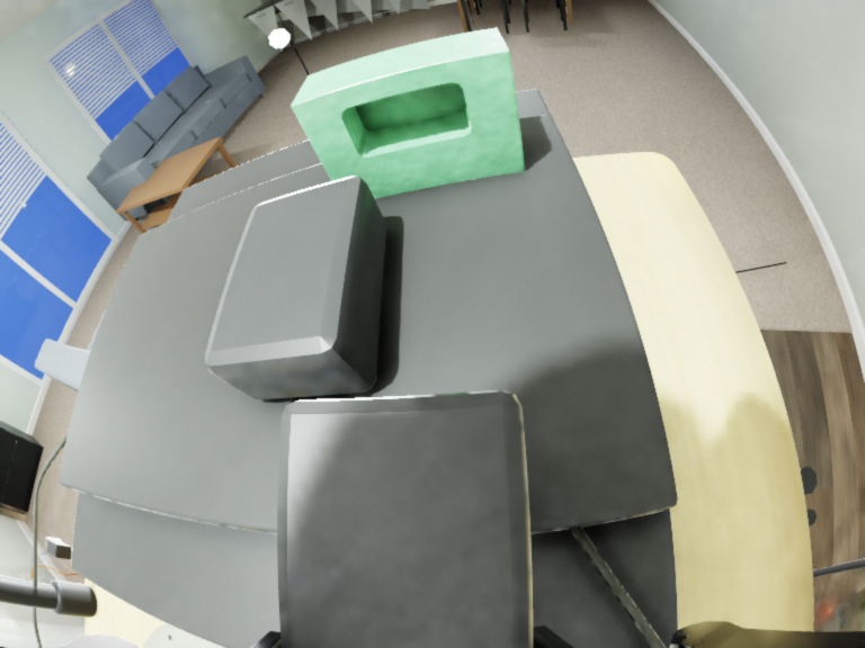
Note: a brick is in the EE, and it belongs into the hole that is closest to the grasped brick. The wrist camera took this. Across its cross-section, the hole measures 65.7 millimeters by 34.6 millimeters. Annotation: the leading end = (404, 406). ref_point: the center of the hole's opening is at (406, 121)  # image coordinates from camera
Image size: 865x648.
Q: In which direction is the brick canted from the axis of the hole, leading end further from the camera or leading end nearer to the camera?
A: Nearer
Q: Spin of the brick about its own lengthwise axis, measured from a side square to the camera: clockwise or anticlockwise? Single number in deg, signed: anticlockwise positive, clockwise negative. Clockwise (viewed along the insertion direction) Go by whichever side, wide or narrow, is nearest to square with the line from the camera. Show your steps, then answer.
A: Across its leading end, its midline runs from (306, 408) to (512, 399)
Square to the camera, that would run from (299, 404) to (508, 404)
So it's rolled about 12° anticlockwise
=> 12
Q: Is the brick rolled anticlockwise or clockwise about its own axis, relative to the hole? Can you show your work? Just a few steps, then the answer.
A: Across its leading end, its midline runs from (306, 408) to (512, 399)
Matched to the hole, that would run from (311, 411) to (512, 396)
So it's rolled about 6° clockwise
=> Clockwise
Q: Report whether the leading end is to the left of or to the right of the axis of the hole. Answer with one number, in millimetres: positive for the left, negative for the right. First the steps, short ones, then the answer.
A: Leading end at (404, 406), hole at (406, 121)
Gap along the axis ≈ 153.8 mm
Pushed straight in, it lands at (413, 122)
Its miss has a component of 7.1 px to the right
Scale that way ≈ 1.87 px/mm
Offset = 7.1 / 1.87 = 3.8 mm
=> -3.8
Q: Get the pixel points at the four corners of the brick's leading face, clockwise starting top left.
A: (283, 396), (515, 384), (509, 410), (325, 418)
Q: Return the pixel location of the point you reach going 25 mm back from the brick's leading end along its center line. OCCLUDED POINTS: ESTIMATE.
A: (405, 492)
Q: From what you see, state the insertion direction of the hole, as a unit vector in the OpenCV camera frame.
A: [-0.01, -0.86, 0.52]
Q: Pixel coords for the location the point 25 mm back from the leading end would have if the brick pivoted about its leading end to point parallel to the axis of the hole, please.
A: (403, 491)
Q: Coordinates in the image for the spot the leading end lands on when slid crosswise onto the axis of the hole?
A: (391, 405)
